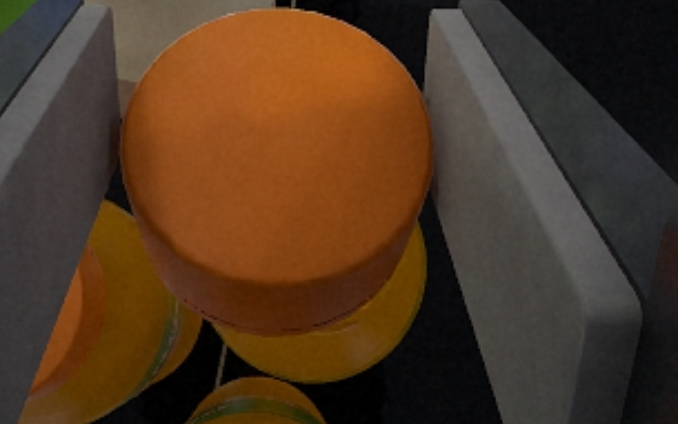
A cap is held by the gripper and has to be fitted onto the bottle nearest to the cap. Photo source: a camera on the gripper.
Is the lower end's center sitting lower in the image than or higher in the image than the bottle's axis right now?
Higher
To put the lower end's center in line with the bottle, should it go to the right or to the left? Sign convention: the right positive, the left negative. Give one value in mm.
+8.5
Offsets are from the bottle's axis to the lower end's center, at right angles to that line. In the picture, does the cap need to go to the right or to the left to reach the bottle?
It needs to go to the right.
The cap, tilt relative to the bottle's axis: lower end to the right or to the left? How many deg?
0 degrees
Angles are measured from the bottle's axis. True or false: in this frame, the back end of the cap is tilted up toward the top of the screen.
True
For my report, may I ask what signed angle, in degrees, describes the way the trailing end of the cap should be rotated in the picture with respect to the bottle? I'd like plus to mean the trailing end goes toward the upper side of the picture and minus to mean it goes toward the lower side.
-15°
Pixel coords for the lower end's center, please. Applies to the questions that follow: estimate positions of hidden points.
(275, 198)
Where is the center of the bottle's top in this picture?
(324, 244)
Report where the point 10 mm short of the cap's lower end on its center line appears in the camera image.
(276, 162)
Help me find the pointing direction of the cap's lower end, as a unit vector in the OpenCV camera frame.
[-0.03, 0.53, 0.84]
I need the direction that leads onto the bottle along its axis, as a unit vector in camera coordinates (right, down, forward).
[-0.02, 0.30, 0.95]
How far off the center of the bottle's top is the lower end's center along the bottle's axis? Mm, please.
Hard to tell from nearly end-on: about 35 to 50 mm. A look from the side would settle it.
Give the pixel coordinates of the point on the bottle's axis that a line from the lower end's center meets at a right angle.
(346, 216)
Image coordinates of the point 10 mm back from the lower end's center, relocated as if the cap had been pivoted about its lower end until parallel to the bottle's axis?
(276, 185)
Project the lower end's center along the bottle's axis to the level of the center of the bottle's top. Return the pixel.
(272, 231)
